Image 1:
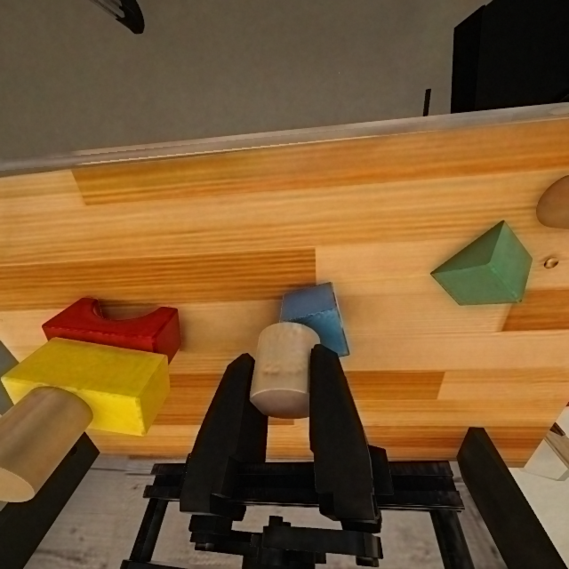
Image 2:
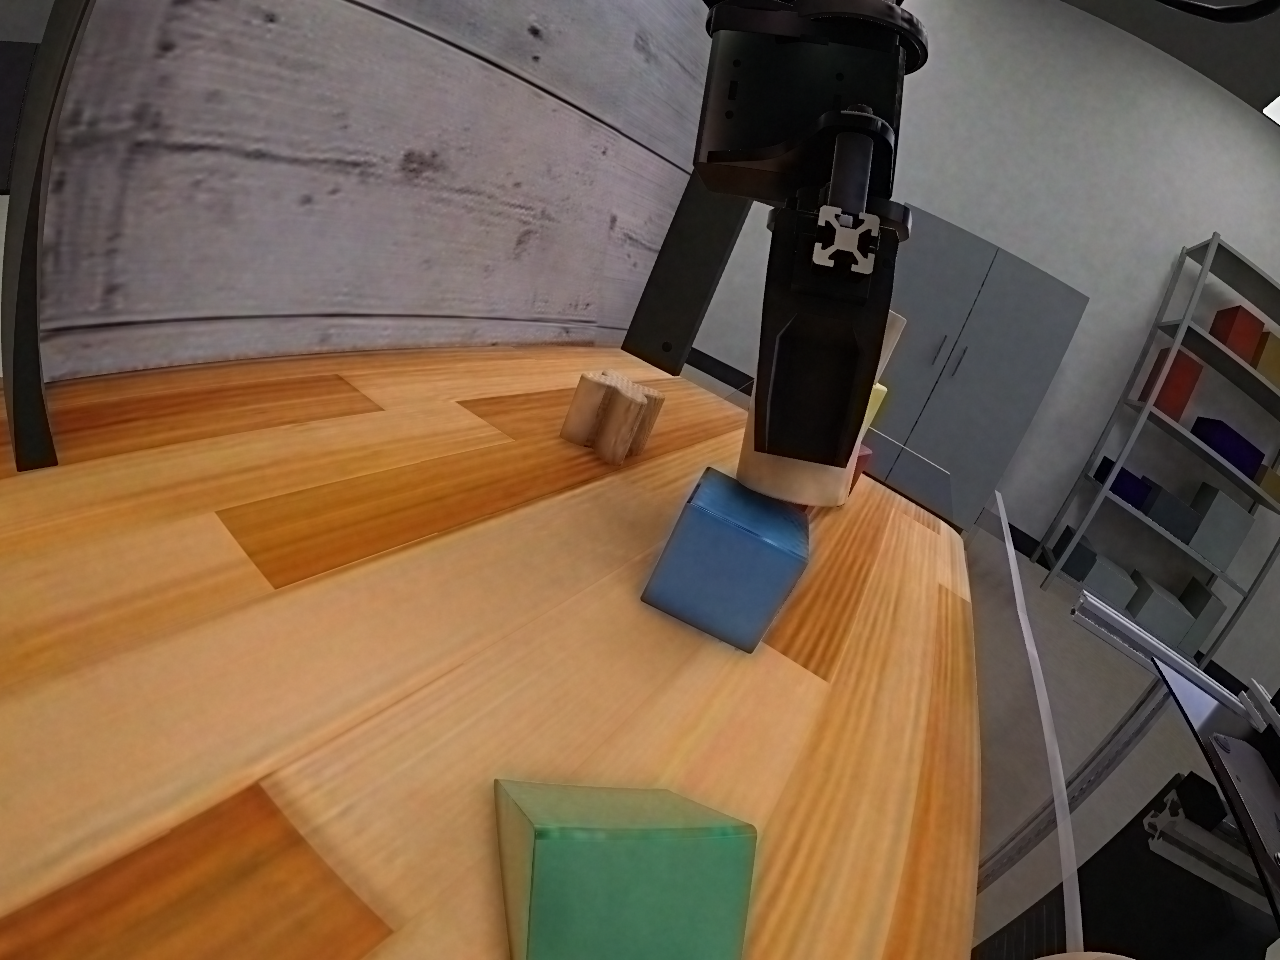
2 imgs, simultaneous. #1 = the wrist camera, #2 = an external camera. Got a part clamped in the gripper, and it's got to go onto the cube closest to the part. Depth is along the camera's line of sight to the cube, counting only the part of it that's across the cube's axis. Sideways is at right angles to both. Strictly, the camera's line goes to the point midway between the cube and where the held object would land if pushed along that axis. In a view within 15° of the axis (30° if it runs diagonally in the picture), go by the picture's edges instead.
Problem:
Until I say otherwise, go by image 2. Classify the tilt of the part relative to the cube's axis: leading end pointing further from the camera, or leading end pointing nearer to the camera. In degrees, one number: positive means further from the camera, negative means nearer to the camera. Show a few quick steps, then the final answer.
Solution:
If it were straight, the part would be seen about 73° from end-on
It's seen about 77° from end-on
Its tail end leans 77 - 73 = 4° further from the camera, so its leading end points nearer to the camera
So: -4
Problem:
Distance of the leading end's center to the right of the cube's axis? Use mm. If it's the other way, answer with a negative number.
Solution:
5.8
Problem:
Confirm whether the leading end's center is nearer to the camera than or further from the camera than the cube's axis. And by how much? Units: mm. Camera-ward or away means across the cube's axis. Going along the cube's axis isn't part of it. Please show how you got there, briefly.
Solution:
Image 2: leading end at (791, 489), cube at (754, 508)
Image 1: leading end at (289, 340), cube at (315, 339)
Let g be the gap along the axis, d the offset away from image 2's camera, and s the offset to the right in image 2
s ≈ 5.8 mm
In image 2 it looks 8.7 mm out along the axis: 0.94 g + 0.34 d - 0.01 s = 8.7
In image 1 it looks -12.6 mm across the axis (right is positive): -0.99 d - 0.1 s = -12.6
Solving: g = 4.9 mm, d = 12.1 mm
So: 12.1 mm further
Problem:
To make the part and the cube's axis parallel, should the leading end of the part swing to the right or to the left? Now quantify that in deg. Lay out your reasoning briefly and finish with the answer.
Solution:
Leading end at (791, 489)
10 mm back along its center line: (799, 451)
If it were straight, that would be at (808, 454)
The difference has a component of 10.0 px to the left
At about 3.98 px/mm, that's 10.0 / 3.98 = 2.5 mm
Its tail end leans asin(2.5 / 10) = 14° that way, so its leading end points to the right
So: 14 degrees left
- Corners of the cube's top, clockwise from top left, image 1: (278, 322), (338, 308), (351, 356), (296, 366)
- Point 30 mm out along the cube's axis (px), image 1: (319, 389)
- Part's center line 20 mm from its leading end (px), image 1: (287, 380)
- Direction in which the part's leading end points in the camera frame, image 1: [0.06, -0.68, 0.73]
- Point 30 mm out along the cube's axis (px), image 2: (810, 396)
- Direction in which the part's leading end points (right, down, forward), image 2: [-0.16, 0.95, 0.25]
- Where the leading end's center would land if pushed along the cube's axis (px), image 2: (782, 505)
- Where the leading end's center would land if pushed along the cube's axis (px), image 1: (289, 333)
